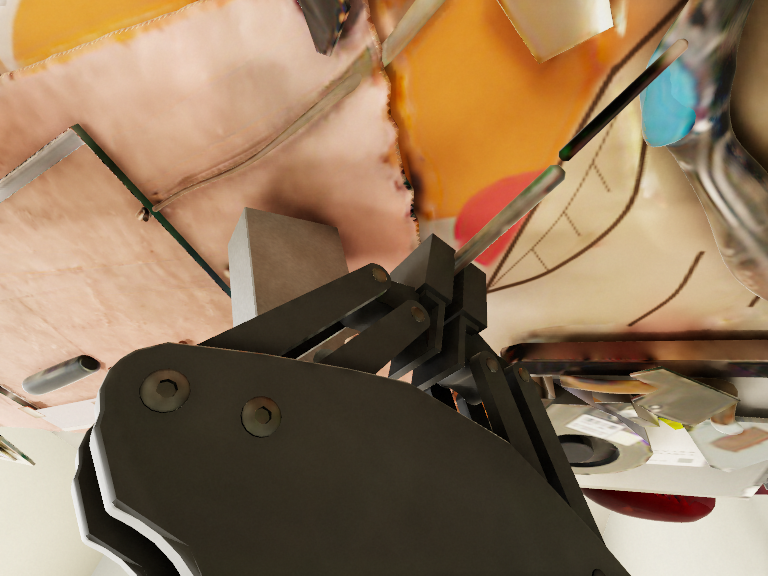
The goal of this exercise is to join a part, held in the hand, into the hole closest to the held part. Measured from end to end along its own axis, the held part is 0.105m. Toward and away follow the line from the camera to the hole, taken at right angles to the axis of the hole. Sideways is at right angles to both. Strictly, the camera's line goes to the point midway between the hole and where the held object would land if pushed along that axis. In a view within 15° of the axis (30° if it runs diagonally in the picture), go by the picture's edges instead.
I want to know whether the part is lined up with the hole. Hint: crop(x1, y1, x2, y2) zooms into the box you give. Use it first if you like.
crop(290, 300, 390, 400)
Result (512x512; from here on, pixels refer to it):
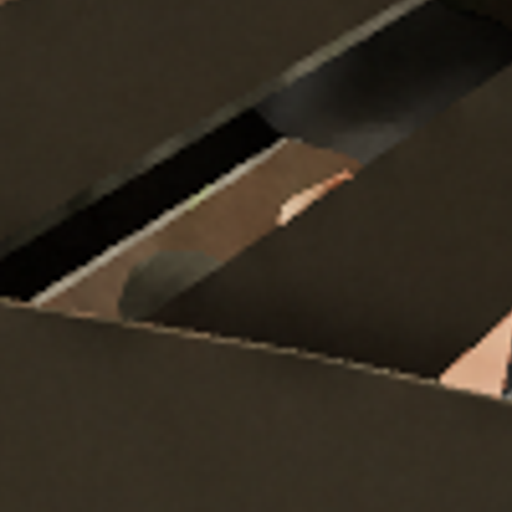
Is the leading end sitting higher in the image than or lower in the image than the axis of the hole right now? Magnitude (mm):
3.4 mm lower
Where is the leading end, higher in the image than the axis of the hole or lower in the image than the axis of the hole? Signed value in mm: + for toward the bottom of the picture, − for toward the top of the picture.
3.4
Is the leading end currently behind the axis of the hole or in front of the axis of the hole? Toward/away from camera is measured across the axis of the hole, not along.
behind
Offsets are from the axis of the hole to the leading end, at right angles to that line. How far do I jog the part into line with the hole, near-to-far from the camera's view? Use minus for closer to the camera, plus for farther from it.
-2.0 mm
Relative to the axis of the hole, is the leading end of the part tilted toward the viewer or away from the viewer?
toward
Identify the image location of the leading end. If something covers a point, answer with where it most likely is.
(331, 265)
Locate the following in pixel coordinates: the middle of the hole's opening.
(195, 321)
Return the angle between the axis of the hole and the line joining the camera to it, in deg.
37
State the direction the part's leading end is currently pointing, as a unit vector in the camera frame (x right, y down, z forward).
[-0.59, 0.60, 0.54]
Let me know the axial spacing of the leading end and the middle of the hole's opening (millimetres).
11.3
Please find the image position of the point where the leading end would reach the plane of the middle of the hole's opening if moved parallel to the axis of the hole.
(248, 342)
